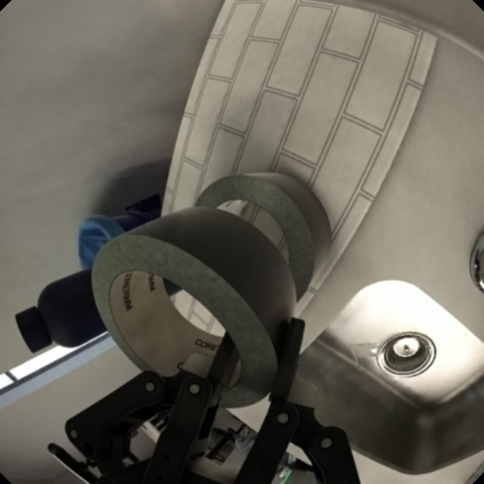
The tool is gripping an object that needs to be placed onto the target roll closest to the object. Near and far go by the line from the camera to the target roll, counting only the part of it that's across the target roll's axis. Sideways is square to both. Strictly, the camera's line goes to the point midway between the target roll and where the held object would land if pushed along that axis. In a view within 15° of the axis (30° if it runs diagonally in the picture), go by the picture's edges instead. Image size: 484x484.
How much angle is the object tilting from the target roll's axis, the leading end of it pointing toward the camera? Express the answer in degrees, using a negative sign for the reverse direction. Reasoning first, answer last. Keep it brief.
Leading end at (211, 291)
30 mm back along its center line: (186, 319)
If it were straight, that would be at (176, 313)
The difference has a component of 4.3 px toward the camera
At about 0.88 px/mm, that's 4.3 / 0.88 = 4.9 mm
Its rear end leans asin(4.9 / 30) = 9° that way, so its leading end points away from the camera
=> -9
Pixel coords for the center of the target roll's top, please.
(241, 251)
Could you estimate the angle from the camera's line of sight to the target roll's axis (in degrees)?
39
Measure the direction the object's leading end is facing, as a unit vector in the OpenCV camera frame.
[0.34, -0.34, 0.87]
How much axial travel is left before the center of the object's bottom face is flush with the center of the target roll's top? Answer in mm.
41.5 mm
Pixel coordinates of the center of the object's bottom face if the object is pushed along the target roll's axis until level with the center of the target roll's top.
(246, 268)
